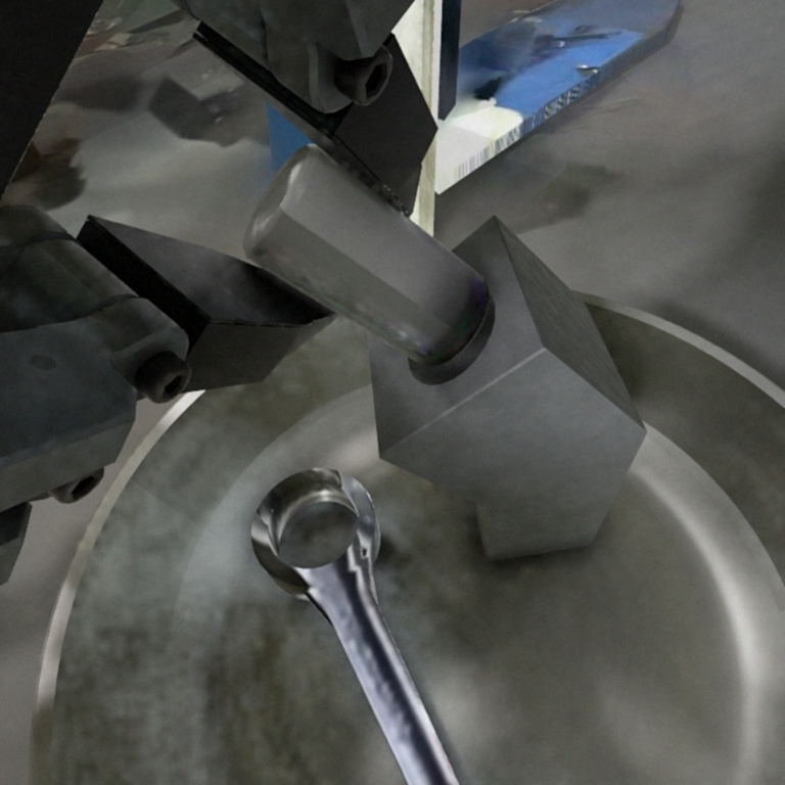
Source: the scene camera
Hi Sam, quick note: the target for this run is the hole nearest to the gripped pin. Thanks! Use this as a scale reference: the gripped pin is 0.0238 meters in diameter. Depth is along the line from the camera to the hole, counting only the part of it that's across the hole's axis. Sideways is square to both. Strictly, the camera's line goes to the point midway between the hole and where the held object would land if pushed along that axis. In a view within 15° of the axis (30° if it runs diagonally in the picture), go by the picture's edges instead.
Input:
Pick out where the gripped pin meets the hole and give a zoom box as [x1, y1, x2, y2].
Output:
[250, 120, 660, 530]
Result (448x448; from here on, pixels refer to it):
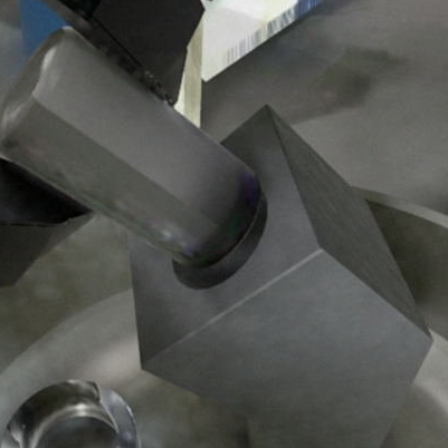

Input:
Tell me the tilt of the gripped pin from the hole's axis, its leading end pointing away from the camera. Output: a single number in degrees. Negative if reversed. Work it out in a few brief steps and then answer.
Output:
Leading end at (219, 219)
30 mm back along its center line: (105, 141)
If it were straight, that would be at (111, 140)
The difference has a component of 4.4 px further from the camera
At about 2.33 px/mm, that's 4.4 / 2.33 = 1.9 mm
Its tail end leans asin(1.9 / 30) = 4° that way, so its leading end points nearer to the camera
=> -4

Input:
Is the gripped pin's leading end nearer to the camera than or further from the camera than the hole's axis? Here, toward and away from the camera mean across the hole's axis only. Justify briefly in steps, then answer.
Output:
Leading end at (219, 219), hole at (216, 233)
Gap along the axis ≈ 2.5 mm
Pushed straight in, it lands at (227, 225)
Its miss has a component of 3.4 px nearer to the camera
Scale that way ≈ 2.89 px/mm
Offset = 3.4 / 2.89 = 1.2 mm
=> nearer

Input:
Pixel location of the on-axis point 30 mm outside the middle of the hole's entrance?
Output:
(111, 157)

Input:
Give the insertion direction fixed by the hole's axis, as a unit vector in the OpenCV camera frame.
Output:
[0.70, 0.40, 0.59]

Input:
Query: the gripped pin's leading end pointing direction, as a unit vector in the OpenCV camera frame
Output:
[0.74, 0.41, 0.53]
